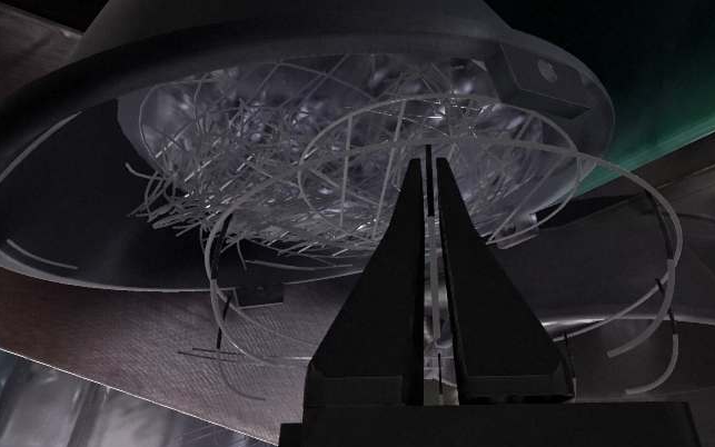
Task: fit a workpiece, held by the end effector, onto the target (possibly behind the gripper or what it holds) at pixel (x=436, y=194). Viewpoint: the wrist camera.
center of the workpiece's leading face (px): [435, 289]
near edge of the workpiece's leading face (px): [429, 133]
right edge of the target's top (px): [577, 190]
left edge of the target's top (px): [301, 197]
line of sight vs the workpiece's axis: 66°
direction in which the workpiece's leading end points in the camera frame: [0.00, -0.80, 0.60]
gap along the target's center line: 71.6 mm
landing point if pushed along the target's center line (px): [432, 183]
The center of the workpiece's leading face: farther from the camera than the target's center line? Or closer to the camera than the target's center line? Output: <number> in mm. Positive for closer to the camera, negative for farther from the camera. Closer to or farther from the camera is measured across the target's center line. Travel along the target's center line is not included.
12.9
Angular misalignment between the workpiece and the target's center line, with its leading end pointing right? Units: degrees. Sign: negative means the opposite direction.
-1
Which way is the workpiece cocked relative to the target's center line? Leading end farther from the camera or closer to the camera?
farther
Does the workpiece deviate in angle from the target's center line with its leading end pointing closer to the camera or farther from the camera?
farther
